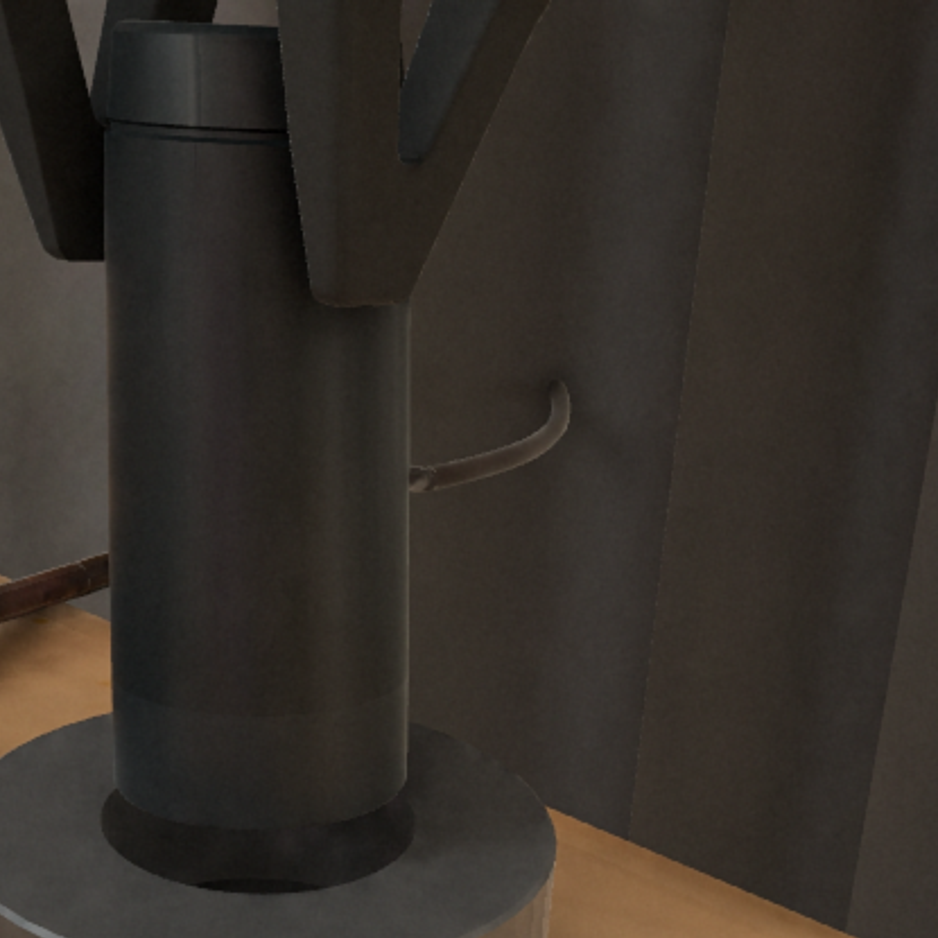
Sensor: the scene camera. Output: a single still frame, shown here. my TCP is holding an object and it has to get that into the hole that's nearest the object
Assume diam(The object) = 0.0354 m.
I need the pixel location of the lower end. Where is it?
(261, 777)

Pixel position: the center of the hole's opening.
(260, 817)

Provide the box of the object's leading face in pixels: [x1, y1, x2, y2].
[114, 729, 406, 831]

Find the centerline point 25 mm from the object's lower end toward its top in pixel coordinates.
(260, 579)

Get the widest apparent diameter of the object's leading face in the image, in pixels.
292

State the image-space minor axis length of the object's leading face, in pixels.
102

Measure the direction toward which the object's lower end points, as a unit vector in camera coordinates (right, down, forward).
[-0.04, 0.95, 0.32]

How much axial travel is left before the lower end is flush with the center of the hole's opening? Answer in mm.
4 mm

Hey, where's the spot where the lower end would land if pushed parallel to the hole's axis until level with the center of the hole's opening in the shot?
(260, 808)

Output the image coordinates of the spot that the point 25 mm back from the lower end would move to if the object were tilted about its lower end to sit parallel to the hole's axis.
(268, 585)

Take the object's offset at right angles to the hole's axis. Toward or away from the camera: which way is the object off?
Away from the camera

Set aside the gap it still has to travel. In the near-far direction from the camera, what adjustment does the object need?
Move it nearer the camera.

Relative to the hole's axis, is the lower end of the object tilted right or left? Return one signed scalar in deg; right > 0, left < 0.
2

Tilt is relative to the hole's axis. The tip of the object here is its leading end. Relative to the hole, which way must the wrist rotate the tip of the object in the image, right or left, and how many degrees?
Left, 2 degrees

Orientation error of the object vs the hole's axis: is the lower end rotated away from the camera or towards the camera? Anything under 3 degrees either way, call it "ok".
Towards

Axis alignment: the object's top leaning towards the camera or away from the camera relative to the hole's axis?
Away
